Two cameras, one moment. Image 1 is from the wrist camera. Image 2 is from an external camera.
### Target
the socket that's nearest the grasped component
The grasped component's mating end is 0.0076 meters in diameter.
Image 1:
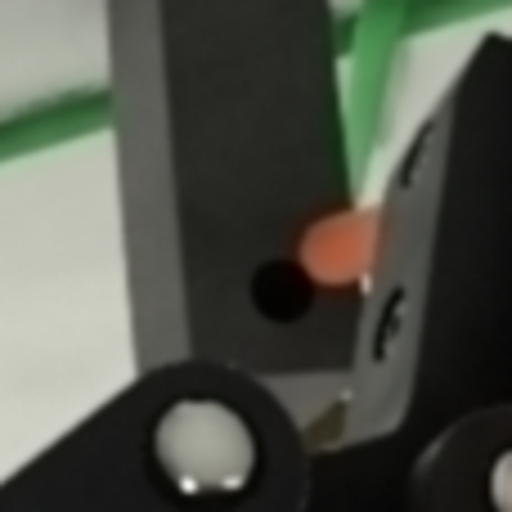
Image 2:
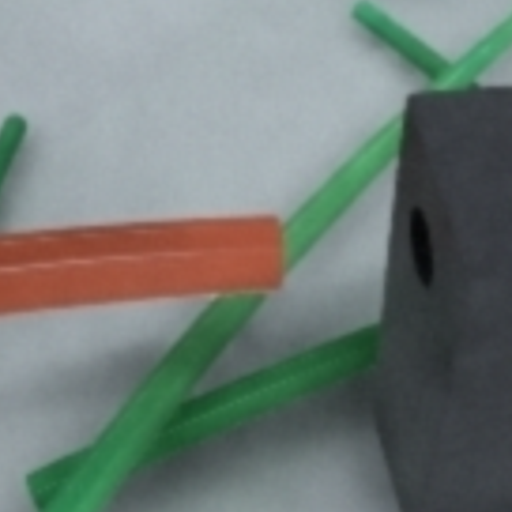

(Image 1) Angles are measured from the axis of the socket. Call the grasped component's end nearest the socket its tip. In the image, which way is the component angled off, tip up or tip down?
Tip up

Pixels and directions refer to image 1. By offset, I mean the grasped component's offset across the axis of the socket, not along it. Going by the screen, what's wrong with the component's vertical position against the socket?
It's high

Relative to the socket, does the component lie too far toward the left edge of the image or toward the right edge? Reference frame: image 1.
It lies too far toward the right edge.

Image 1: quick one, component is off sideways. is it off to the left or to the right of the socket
to the right
